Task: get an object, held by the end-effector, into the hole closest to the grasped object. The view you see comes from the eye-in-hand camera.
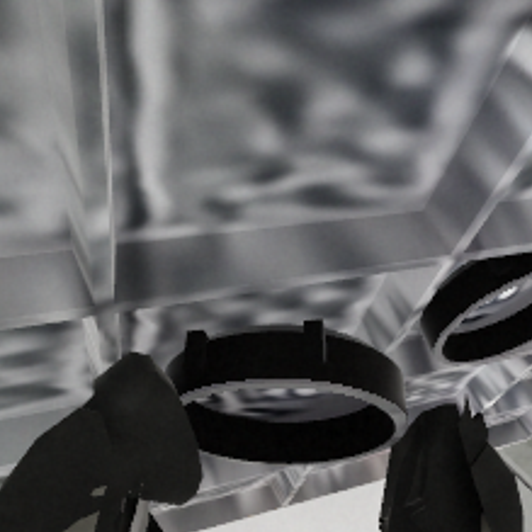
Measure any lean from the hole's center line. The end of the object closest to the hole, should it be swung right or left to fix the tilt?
It should be swung left.

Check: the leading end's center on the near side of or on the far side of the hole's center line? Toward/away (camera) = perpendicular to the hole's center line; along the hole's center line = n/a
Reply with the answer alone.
near side

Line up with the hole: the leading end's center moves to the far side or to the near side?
far side
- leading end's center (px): (283, 374)
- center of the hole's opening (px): (268, 359)
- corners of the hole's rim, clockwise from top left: (114, 312), (444, 264), (361, 387), (121, 439)
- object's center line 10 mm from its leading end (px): (282, 421)
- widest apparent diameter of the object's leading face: 221 px
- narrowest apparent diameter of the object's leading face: 94 px
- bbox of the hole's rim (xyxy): [114, 264, 444, 439]
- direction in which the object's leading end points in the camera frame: [0.02, -0.86, 0.51]
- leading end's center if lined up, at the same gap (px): (281, 395)
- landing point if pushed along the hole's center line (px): (269, 335)
